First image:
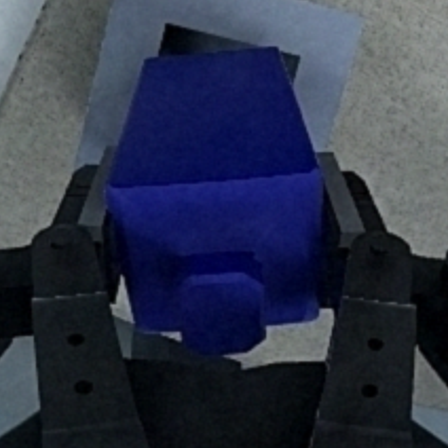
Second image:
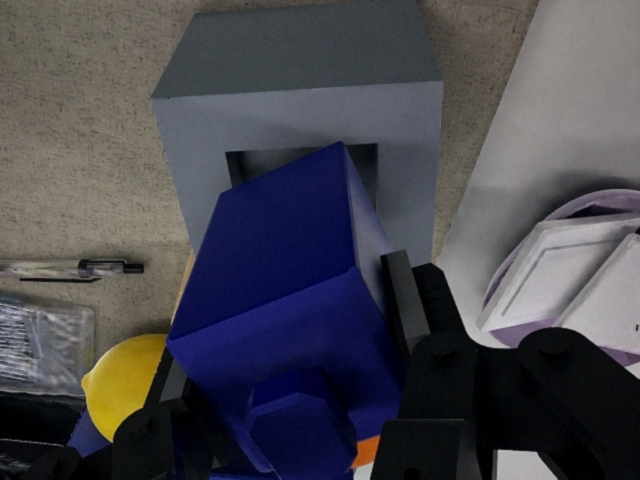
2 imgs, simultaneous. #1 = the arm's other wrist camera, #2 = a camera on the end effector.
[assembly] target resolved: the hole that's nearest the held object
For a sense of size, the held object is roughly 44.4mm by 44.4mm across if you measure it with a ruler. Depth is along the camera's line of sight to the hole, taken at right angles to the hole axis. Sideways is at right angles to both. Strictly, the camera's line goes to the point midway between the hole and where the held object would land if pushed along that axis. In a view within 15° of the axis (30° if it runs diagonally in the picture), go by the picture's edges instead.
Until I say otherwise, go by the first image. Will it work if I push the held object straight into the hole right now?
Not yet. Tilt the held object's tail end 8.1° right and 8.2° towards the camera, pivoting on its leading end. Twist it 20.6° clockwise, as seen from its tail end. Then slide it straight in.
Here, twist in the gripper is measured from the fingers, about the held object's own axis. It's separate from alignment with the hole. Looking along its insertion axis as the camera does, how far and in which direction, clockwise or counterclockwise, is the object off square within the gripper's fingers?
It's 7.1° counterclockwise off square in the fingers.
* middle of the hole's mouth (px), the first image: (216,106)
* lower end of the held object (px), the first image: (217,112)
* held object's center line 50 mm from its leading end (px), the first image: (219,194)
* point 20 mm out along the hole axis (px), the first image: (222,122)
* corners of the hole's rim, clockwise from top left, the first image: (165,21), (301,55), (263,184), (132,155)
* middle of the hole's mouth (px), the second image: (307,208)
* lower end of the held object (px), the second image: (308,222)
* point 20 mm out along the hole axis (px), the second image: (305,246)
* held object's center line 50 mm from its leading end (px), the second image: (305,309)
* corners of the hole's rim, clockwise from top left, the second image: (224,150), (378,142), (379,258), (247,264)
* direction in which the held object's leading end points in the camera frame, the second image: [0.00, -0.47, 0.88]
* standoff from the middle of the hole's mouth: 8 mm
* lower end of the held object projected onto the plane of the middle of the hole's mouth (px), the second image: (309,208)
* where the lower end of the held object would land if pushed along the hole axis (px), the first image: (214,106)
